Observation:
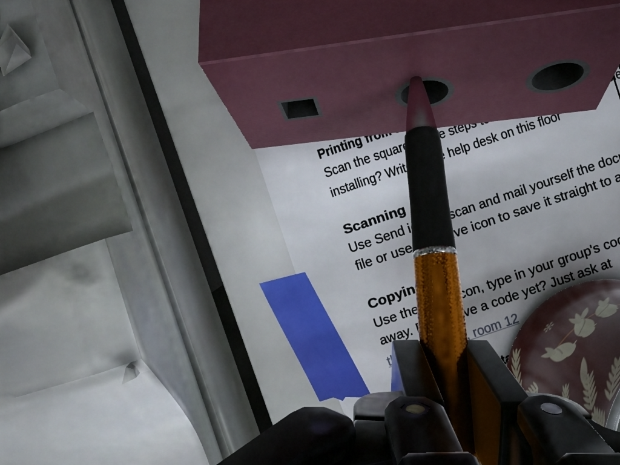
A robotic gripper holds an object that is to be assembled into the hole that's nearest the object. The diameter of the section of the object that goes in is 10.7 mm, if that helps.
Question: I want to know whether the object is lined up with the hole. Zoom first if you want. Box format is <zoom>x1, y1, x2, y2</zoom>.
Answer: <zoom>300, 0, 530, 230</zoom>
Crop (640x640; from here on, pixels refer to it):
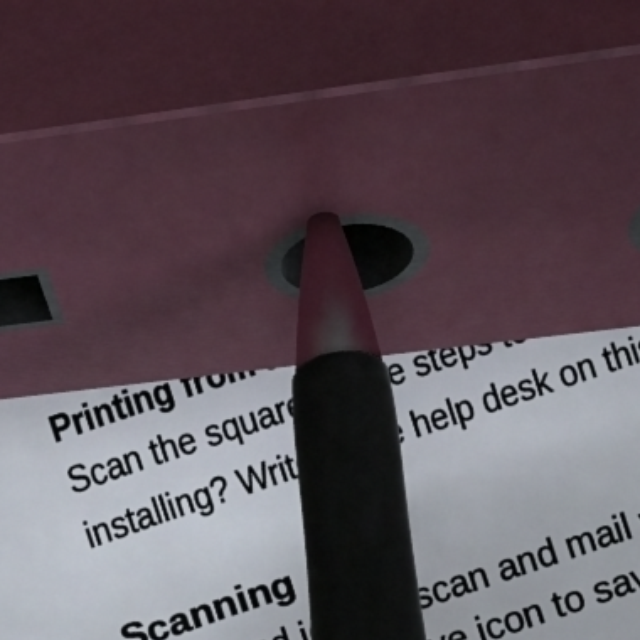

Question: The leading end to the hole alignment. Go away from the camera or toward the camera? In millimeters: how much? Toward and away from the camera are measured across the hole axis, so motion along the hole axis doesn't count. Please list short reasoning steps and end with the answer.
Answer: Leading end at x=323, y=220, hole at x=346, y=260
Gap along the axis ≈ 0.6 mm
Pushed straight in, it lands at x=322, y=215
Its miss has a component of 48.3 px toward the camera
Scale that way ≈ 4.76 px/mm
Offset = 48.3 / 4.76 = 10.1 mm
Answer: Away, 10.1 mm

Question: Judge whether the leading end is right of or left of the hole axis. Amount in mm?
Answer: Left, 2.1 mm

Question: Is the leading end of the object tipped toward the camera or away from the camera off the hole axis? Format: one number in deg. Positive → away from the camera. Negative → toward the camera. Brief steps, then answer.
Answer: Leading end at x=323, y=220
30 mm back along its center line: x=349, y=474
If it were straight, that would be at x=348, y=471
The difference has a component of 2.8 px away from the camera
At about 3.9 px/mm, that's 2.8 / 3.9 = 0.7 mm
Its back end leans asin(0.7 / 30) = 1° that way, so its leading end points toward the camera
Answer: -1

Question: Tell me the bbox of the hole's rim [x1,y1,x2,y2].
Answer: [281, 223, 413, 294]

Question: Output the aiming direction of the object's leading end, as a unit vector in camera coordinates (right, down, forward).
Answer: [-0.04, -0.95, 0.30]

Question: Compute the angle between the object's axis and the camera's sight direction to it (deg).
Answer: 59°
